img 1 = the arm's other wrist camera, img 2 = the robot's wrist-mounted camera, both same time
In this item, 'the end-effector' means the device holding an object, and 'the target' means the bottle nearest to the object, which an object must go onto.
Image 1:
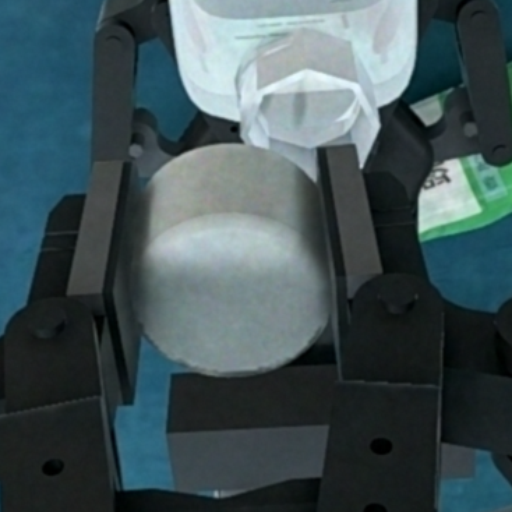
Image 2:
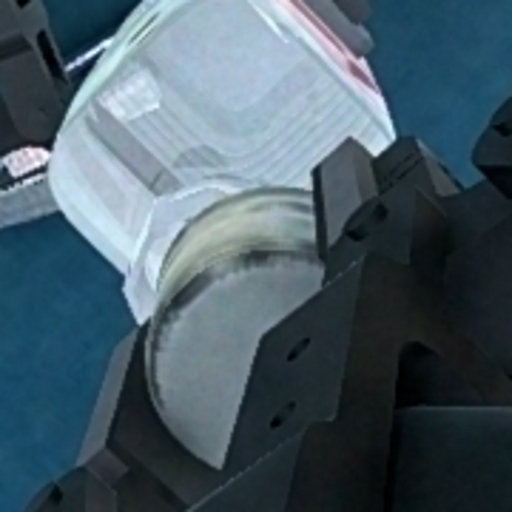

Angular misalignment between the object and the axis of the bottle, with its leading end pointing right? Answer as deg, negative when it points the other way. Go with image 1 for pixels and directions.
-1
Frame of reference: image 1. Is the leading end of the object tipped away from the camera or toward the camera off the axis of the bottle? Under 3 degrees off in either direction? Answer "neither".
neither
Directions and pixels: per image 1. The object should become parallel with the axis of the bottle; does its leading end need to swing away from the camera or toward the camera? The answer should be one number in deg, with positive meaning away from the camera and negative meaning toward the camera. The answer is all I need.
0
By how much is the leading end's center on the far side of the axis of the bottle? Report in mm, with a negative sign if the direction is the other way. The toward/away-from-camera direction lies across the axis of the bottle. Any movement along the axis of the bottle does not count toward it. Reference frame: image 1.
1
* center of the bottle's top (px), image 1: (310, 131)
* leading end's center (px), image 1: (231, 224)
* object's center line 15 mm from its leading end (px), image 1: (231, 280)
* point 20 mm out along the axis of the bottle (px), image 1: (315, 190)
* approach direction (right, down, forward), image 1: [0.01, -0.51, 0.86]
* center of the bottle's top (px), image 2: (207, 291)
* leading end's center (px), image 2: (277, 301)
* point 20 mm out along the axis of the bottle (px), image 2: (201, 343)
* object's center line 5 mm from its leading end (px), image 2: (276, 316)
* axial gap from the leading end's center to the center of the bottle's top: 29 mm
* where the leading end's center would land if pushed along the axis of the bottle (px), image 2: (275, 230)
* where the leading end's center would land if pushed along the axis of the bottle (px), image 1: (233, 135)
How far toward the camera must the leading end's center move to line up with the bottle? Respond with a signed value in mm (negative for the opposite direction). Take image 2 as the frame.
-10
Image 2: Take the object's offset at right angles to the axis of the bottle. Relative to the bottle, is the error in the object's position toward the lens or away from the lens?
Toward the lens
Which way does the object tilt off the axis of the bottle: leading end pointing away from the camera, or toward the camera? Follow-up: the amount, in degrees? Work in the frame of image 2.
1 degree toward
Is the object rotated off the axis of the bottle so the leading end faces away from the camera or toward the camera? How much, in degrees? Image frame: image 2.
1 degree toward
